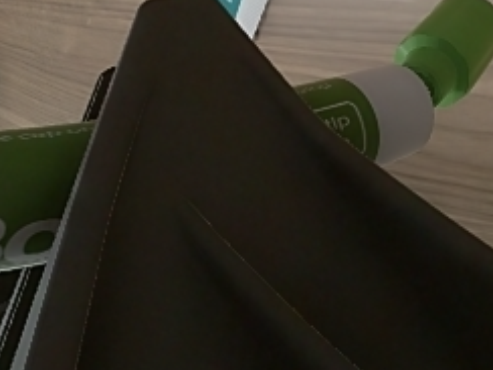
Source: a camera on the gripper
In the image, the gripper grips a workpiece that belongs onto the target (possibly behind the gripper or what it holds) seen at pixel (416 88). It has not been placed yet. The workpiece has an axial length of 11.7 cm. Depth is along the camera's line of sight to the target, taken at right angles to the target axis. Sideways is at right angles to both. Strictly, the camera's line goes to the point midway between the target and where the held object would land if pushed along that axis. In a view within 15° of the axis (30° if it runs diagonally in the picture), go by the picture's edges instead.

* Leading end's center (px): x=398, y=109
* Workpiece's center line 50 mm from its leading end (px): x=140, y=178
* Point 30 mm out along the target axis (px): x=331, y=178
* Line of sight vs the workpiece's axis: 44°
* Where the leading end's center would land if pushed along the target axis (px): x=417, y=88
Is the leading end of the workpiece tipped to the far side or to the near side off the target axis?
Far side
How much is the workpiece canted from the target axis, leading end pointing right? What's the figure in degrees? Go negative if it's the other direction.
20
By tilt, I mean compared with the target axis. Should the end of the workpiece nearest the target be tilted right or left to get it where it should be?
left
